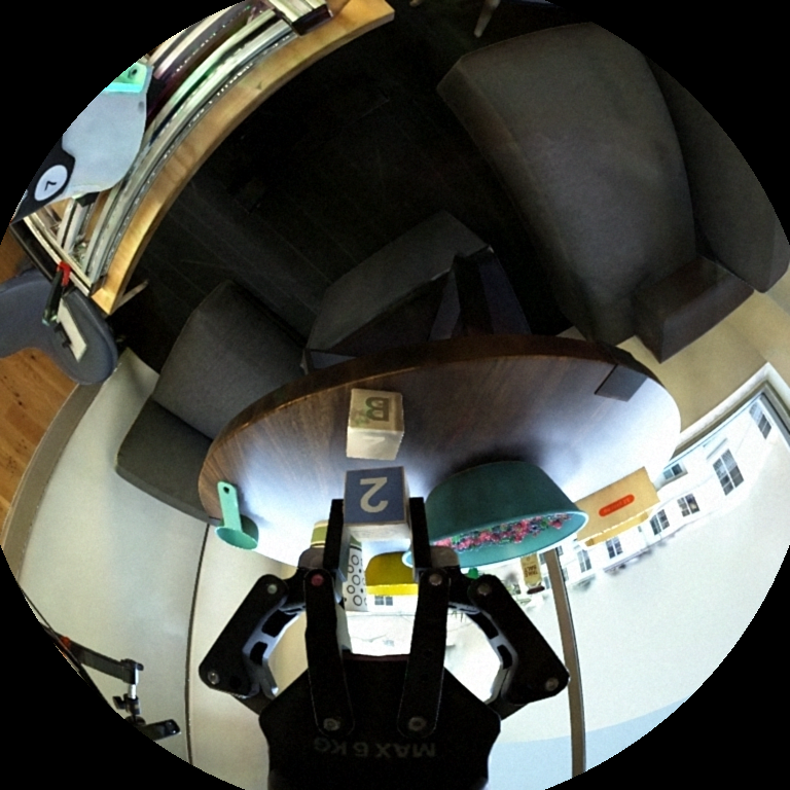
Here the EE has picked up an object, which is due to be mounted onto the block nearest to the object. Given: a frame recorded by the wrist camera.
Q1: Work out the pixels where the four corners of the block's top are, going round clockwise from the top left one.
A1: (348, 427), (404, 431), (395, 461), (345, 457)
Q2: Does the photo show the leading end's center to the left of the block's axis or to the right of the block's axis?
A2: Right
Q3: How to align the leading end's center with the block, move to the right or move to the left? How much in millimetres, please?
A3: Left, 3.3 mm
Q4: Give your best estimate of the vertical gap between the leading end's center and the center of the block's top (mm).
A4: 20.1 mm
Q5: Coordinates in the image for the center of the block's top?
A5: (373, 445)
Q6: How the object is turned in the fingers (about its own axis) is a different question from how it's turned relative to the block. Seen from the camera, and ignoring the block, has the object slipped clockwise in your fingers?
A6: No
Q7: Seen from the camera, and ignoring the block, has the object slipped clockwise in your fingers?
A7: No
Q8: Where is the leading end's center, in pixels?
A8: (379, 480)
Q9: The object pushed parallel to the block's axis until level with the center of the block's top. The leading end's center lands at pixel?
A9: (379, 449)
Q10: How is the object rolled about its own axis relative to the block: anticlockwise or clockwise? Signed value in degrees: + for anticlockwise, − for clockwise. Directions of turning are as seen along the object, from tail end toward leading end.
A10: 18
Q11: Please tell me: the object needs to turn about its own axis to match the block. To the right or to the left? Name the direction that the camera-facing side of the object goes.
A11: Right
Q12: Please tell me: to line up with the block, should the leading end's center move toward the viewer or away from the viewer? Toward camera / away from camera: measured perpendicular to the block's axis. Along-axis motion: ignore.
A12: Toward
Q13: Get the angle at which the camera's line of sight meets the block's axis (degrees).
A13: 56°
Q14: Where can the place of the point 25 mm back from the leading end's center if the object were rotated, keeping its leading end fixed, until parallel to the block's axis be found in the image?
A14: (379, 525)
